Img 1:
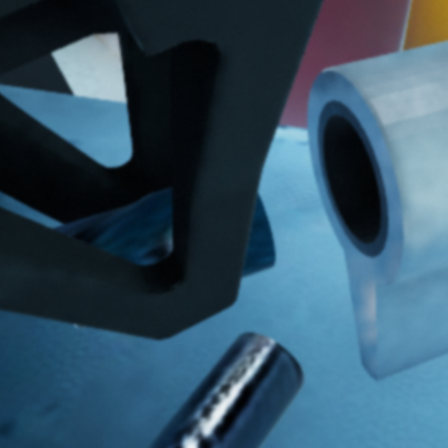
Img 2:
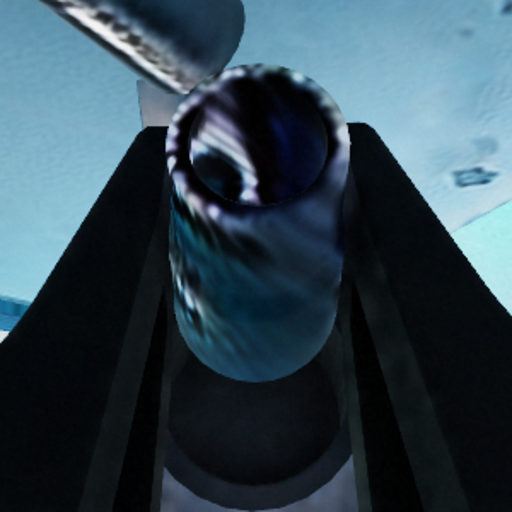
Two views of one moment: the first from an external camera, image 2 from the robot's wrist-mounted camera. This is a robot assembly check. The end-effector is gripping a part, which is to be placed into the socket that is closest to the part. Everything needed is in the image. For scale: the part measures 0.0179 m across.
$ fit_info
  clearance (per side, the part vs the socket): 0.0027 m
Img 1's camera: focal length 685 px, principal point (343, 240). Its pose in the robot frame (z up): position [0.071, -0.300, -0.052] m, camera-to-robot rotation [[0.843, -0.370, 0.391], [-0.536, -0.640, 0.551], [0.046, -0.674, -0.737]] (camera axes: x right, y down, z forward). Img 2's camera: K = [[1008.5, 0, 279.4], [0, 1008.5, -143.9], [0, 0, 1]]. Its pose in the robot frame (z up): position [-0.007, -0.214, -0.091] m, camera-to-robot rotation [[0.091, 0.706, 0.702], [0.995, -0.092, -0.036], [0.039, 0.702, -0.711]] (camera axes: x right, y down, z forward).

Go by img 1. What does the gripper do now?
It's lined up and straight, so slide it straight in.
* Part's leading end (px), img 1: (256, 217)
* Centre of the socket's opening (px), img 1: (350, 180)
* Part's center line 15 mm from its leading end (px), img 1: (170, 245)
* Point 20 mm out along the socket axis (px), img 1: (242, 211)
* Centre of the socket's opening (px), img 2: (254, 375)
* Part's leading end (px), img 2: (256, 297)
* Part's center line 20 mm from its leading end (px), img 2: (257, 207)
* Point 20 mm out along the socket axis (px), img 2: (257, 309)
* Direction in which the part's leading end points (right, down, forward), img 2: [-0.02, 0.73, 0.68]
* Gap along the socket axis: 17.7 mm
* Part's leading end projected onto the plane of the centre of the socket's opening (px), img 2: (253, 355)
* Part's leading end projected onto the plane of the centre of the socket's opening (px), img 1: (349, 190)
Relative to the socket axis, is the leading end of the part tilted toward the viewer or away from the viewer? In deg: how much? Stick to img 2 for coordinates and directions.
2° toward
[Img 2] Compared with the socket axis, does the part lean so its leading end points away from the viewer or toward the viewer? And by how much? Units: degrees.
2° toward
